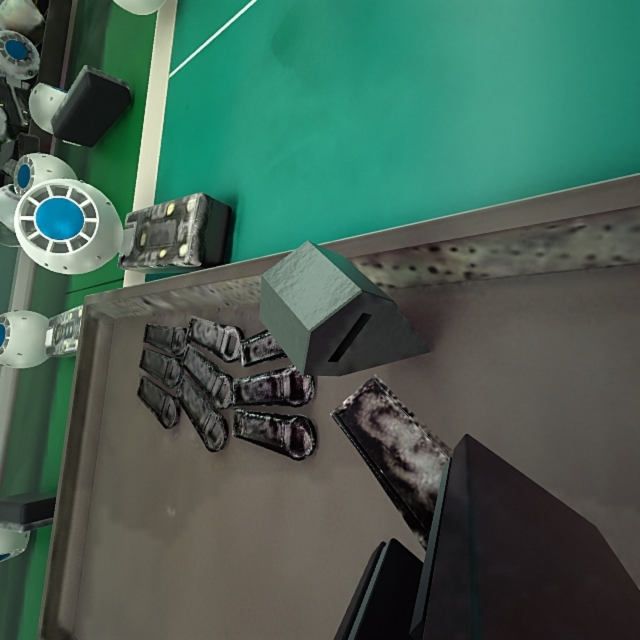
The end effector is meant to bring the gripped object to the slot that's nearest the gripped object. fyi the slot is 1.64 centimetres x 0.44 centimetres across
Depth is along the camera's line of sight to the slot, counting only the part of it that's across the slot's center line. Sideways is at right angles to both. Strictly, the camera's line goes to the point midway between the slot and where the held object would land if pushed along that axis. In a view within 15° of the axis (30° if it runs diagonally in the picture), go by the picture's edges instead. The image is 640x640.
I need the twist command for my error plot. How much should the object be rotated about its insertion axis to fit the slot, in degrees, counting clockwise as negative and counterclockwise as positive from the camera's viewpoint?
25°
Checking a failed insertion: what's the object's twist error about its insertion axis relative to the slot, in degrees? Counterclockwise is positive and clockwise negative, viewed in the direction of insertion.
-25°
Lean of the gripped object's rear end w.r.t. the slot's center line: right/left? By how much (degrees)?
Right, 1°
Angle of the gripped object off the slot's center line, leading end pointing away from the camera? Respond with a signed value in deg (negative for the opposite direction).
0
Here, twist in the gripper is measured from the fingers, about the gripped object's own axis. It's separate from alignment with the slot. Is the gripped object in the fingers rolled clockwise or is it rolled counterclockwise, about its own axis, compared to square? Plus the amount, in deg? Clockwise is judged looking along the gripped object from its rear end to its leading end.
Clockwise, 23°
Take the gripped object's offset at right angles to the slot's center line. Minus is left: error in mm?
-9 mm
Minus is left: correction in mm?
9 mm
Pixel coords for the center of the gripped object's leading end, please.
(354, 394)
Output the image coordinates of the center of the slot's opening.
(349, 338)
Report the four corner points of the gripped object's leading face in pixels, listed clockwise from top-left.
(329, 413), (375, 372), (378, 376), (333, 416)
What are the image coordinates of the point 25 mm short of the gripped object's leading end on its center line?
(428, 483)
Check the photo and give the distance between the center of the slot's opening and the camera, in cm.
9.9 cm
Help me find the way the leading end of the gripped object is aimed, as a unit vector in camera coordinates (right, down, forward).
[-0.56, -0.60, 0.57]
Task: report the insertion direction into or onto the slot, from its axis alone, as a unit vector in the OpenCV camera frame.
[-0.55, -0.61, 0.57]
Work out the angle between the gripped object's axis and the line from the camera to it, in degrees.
67°
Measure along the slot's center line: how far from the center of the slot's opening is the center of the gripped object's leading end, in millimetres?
13 mm
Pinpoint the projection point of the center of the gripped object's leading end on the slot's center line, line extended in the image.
(381, 371)
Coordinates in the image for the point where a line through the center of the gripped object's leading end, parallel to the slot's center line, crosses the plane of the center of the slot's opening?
(324, 359)
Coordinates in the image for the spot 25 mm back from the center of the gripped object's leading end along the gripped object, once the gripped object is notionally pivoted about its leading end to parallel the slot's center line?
(428, 483)
